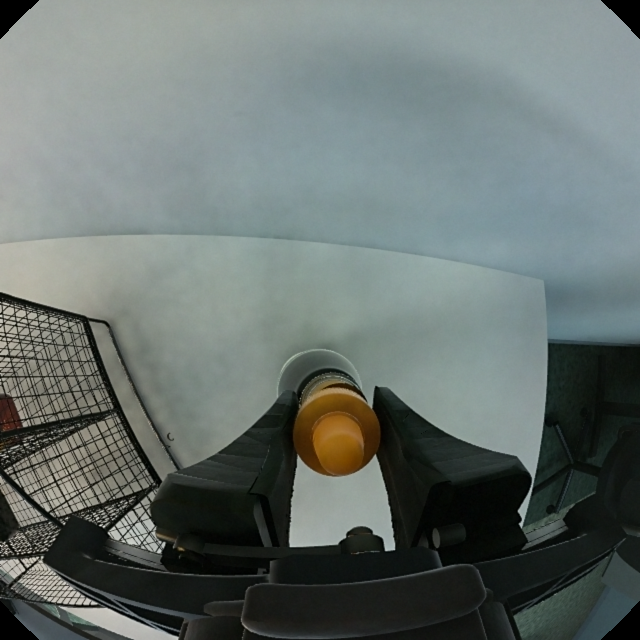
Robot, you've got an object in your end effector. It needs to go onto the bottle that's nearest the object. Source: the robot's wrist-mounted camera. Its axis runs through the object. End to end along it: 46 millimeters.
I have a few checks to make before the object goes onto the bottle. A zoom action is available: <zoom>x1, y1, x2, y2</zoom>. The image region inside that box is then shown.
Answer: <zoom>270, 330, 430, 490</zoom>
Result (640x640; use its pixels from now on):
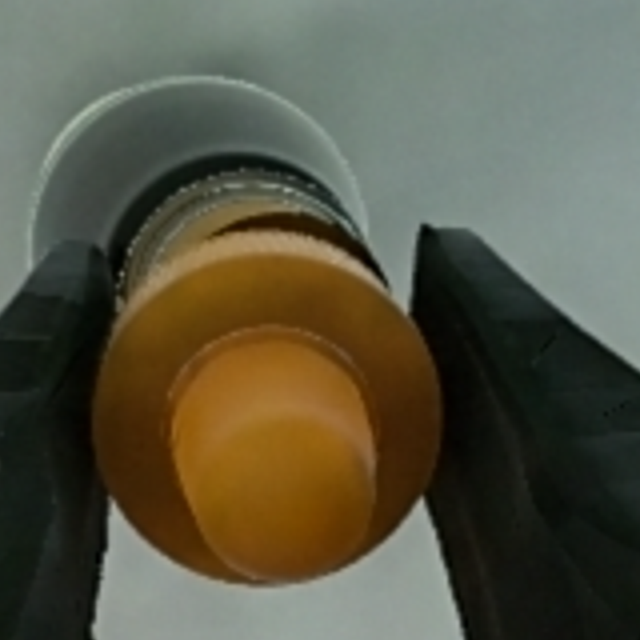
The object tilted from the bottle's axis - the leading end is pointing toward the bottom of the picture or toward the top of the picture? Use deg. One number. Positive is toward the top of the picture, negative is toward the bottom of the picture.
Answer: -3
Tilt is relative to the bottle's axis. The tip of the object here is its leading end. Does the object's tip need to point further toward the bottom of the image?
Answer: No
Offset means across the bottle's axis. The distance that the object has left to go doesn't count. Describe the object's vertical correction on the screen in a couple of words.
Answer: Move it up
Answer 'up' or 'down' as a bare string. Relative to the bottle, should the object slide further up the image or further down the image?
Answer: up
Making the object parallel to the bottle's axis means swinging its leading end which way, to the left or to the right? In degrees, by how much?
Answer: Left, 7°
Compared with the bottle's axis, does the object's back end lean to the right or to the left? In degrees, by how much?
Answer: Left, 7°
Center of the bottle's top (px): (278, 330)
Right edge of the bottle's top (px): (396, 325)
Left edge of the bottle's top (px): (155, 334)
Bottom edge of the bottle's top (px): (277, 446)
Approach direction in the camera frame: [-0.12, 0.11, 0.99]
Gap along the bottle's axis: 6.0 mm
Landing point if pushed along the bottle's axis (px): (250, 372)
